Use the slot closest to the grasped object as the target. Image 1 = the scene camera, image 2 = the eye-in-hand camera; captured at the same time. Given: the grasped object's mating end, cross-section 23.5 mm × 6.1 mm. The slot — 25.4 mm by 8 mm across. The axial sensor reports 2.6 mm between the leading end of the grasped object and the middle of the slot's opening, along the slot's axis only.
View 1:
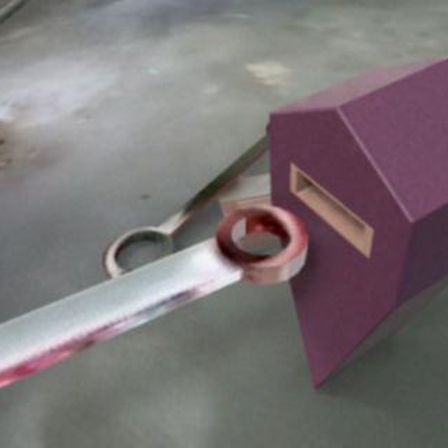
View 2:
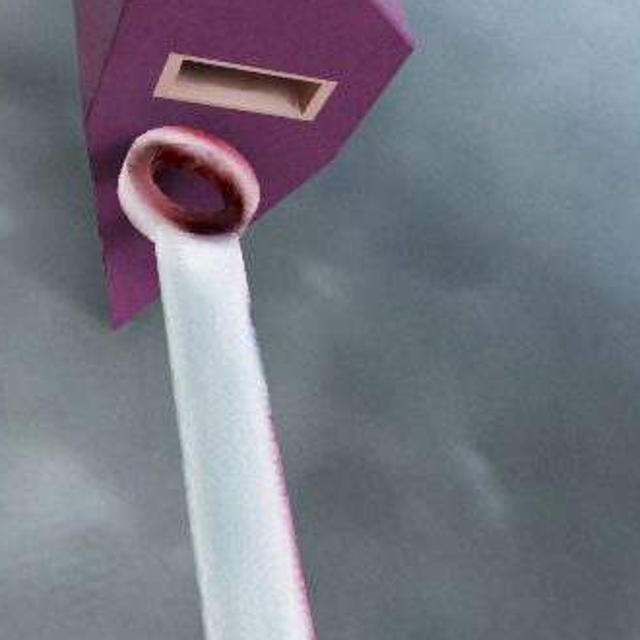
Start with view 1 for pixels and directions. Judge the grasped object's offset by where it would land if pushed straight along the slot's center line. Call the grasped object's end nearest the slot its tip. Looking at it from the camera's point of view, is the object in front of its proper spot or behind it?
behind

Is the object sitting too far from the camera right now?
Yes

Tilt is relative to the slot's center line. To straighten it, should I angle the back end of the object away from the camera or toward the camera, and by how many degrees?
Away from the camera, 3 degrees

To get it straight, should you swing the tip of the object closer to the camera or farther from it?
closer

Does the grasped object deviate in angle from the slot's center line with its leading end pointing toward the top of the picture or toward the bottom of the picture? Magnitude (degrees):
4 deg down

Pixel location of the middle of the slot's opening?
[328, 208]

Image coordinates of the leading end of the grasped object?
[298, 227]

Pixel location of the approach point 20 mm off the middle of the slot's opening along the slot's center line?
[261, 243]

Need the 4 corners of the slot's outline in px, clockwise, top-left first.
[296, 169], [365, 225], [362, 250], [296, 193]

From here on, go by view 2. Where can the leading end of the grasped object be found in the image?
[180, 139]

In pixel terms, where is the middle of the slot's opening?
[245, 89]

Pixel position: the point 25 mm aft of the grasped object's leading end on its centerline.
[198, 250]

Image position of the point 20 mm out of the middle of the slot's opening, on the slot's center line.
[264, 182]

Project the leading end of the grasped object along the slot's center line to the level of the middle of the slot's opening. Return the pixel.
[178, 128]

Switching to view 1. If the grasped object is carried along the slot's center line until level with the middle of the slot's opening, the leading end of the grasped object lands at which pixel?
[306, 223]

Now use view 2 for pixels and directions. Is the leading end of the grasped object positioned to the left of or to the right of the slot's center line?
left
